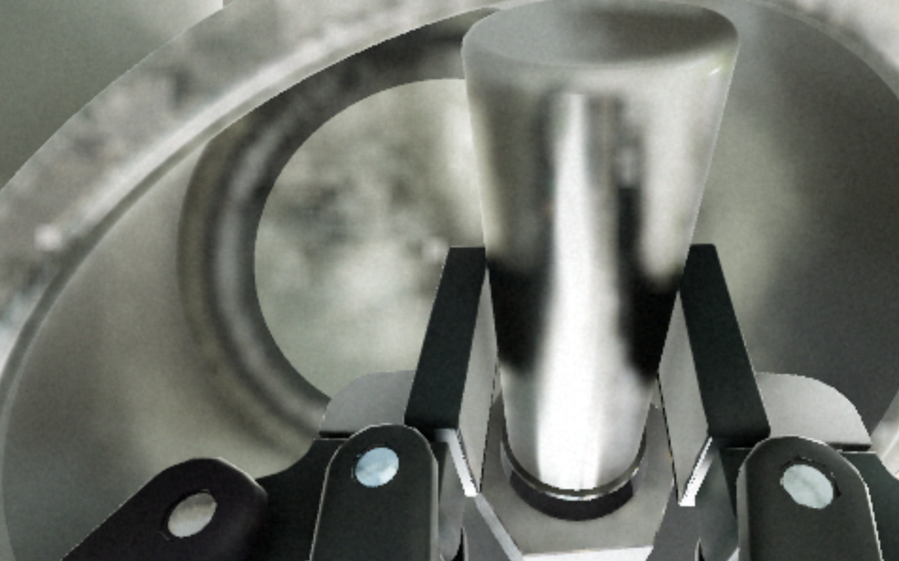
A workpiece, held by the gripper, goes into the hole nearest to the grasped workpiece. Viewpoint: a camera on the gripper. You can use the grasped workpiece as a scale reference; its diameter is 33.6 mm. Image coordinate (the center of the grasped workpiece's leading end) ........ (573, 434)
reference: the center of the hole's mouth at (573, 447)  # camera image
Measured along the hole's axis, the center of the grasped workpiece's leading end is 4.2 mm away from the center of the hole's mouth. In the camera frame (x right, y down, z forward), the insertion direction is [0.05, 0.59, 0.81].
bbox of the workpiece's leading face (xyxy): [502, 379, 645, 500]
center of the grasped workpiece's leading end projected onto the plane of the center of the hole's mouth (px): (572, 441)

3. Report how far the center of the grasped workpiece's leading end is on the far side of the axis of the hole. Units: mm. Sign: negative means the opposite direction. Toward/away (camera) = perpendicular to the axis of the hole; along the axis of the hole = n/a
2

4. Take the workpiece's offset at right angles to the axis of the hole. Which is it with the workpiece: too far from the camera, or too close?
Too far from the camera, 2 mm.

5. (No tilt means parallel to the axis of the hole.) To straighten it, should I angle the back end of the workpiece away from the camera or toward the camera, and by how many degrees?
Toward the camera, 6.2 degrees

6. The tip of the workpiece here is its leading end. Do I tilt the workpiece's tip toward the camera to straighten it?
No.

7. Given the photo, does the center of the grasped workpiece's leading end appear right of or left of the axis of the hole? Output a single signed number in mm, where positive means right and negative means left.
0

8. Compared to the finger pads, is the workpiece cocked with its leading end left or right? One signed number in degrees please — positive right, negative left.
-0.9
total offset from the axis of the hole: 2 mm
